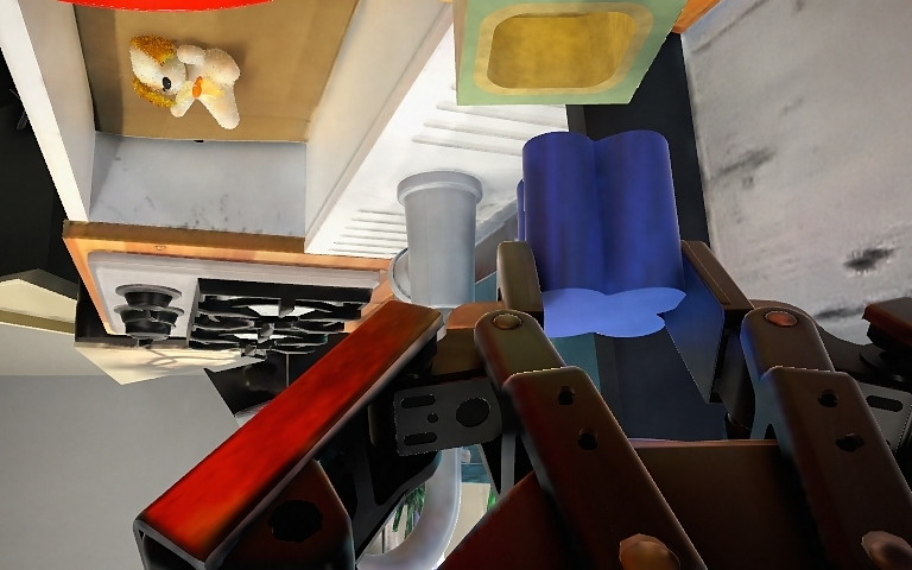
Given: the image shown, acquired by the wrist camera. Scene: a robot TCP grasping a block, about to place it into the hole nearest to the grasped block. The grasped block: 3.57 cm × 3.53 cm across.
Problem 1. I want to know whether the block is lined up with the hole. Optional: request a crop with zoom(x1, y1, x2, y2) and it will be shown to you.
zoom(320, 0, 830, 510)
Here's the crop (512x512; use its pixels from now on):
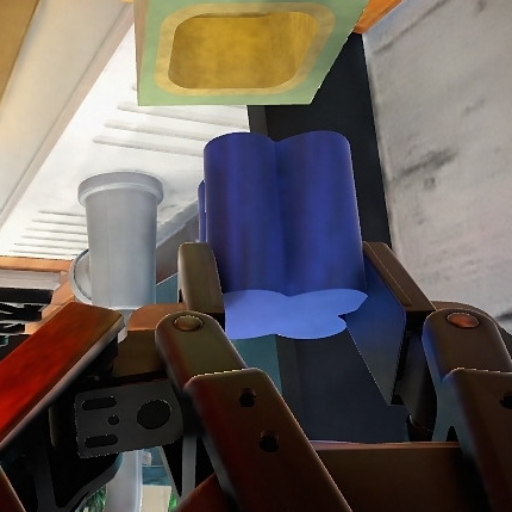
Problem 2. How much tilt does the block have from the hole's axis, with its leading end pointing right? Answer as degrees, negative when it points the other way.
0
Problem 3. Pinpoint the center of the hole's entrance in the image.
(239, 54)
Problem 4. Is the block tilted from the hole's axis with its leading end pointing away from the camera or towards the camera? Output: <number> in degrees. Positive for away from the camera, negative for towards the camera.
+8
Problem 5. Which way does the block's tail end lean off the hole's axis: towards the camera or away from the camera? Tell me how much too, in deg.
8 degrees towards
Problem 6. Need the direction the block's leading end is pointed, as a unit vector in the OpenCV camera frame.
[0.00, -0.93, 0.37]
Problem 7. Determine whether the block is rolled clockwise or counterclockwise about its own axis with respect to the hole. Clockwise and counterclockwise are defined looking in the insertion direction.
counterclockwise
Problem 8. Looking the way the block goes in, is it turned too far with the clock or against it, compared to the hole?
Against it
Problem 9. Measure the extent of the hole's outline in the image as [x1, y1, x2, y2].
[165, 11, 327, 89]
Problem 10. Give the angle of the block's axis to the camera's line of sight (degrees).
60
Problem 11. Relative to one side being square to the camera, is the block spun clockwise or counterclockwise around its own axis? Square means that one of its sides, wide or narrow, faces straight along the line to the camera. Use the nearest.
clockwise
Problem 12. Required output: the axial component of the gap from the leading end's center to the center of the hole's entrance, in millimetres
35.0
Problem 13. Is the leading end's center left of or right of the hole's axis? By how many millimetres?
5.4 mm right
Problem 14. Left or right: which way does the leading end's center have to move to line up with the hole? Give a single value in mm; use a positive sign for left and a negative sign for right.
+5.4
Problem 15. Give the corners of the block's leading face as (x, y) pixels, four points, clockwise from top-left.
(205, 130), (358, 129), (322, 202), (195, 203)
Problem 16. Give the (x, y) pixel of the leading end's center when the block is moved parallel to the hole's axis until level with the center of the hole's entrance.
(258, 47)
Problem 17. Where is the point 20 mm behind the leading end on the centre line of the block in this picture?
(275, 241)
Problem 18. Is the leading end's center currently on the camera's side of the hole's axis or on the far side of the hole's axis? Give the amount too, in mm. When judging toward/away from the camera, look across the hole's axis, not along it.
1.9 mm to the camera's side
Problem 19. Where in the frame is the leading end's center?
(269, 170)
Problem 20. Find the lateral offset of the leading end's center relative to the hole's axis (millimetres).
5.7
